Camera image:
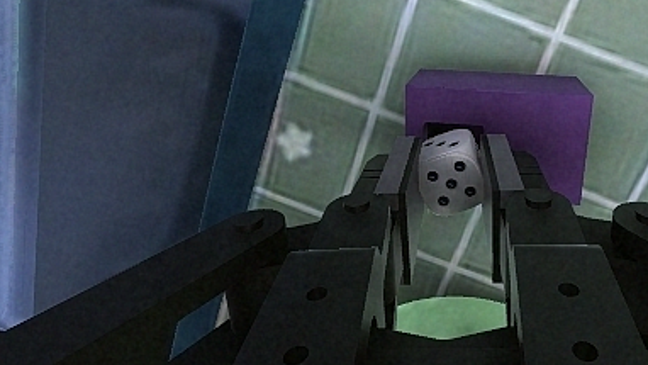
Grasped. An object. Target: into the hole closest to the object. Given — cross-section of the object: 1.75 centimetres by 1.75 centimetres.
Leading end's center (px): [451, 159]
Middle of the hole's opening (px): [452, 152]
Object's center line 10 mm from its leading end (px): [451, 172]
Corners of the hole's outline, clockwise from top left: [423, 121], [484, 125], [481, 182], [422, 178]
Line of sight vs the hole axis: 22 degrees
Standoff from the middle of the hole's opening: 0.1 cm
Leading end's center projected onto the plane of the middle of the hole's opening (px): [452, 157]
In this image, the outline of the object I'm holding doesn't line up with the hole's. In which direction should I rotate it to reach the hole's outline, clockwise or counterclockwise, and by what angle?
Clockwise, 24°.
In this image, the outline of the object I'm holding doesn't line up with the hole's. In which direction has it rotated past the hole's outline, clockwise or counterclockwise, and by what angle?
Counterclockwise, 24°.
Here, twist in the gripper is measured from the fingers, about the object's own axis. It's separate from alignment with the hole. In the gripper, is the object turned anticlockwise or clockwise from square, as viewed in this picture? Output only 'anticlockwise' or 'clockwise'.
anticlockwise
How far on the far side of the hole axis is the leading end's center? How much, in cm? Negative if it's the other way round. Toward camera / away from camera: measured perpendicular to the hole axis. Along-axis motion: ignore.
0.2
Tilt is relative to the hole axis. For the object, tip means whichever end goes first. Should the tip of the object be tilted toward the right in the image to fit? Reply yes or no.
yes
